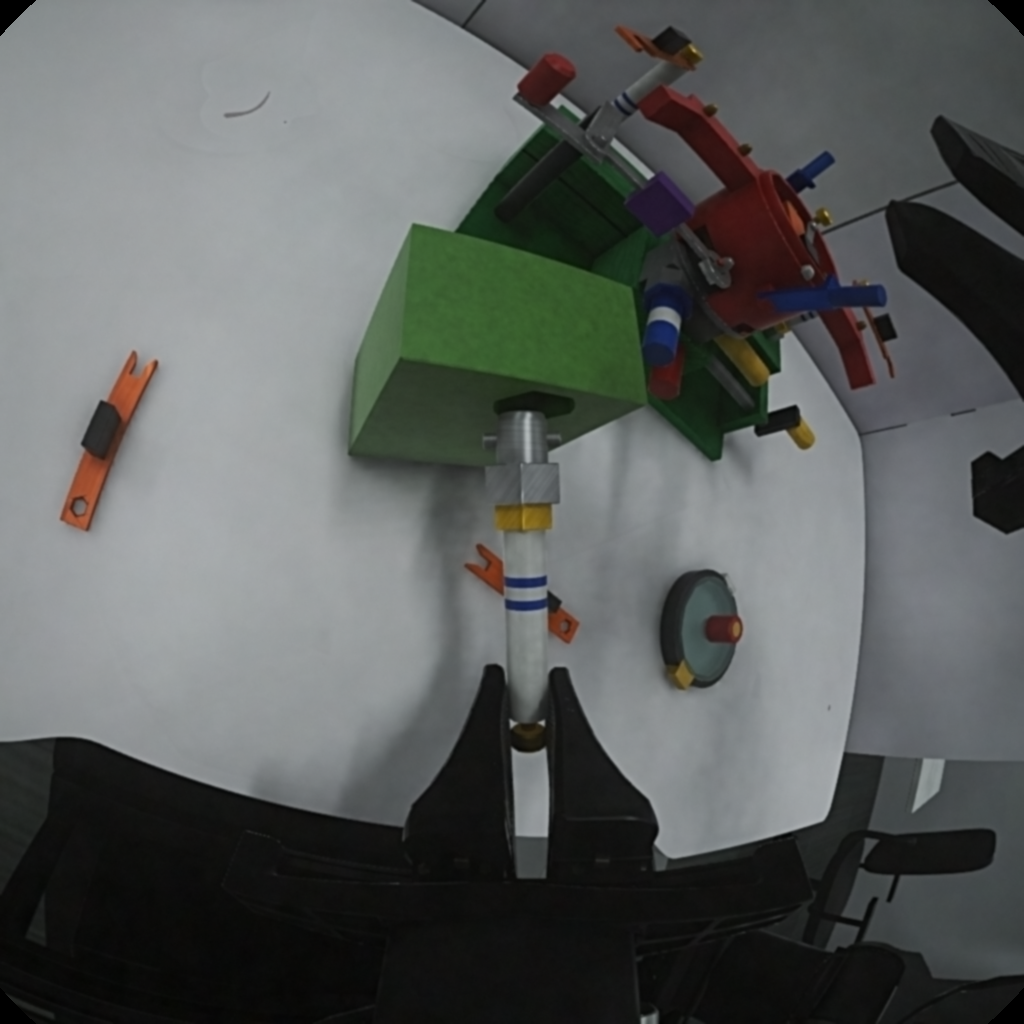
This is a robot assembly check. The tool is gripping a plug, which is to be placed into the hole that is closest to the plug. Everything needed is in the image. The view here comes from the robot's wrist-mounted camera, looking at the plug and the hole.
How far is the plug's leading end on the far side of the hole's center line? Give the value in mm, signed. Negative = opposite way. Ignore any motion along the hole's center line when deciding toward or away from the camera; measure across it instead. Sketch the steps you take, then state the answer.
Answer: Leading end at (521, 414), hole at (534, 407)
Gap along the axis ≈ 3.0 mm
Pushed straight in, it lands at (520, 405)
Its miss has a component of 2.0 px toward the camera
Scale that way ≈ 1.13 px/mm
Offset = 2.0 / 1.13 = 1.8 mm
Answer: -1.8

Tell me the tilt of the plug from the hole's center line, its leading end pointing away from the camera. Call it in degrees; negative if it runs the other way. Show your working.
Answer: If it were straight, the plug would be seen about 70° from end-on
It's seen about 80° from end-on
Its back end leans 80 - 70 = 10° away from the camera, so its leading end points toward the camera
Answer: -10

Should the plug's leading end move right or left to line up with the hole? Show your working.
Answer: Leading end at (521, 414), hole at (534, 407)
Gap along the axis ≈ 3.0 mm
Pushed straight in, it lands at (520, 405)
Its miss has a component of 13.1 px left
Scale that way ≈ 3.17 px/mm
Offset = 13.1 / 3.17 = 4.1 mm
Answer: Right
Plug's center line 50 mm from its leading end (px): (525, 574)
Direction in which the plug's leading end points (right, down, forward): [-0.03, -1.00, -0.02]
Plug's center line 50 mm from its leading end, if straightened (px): (525, 576)
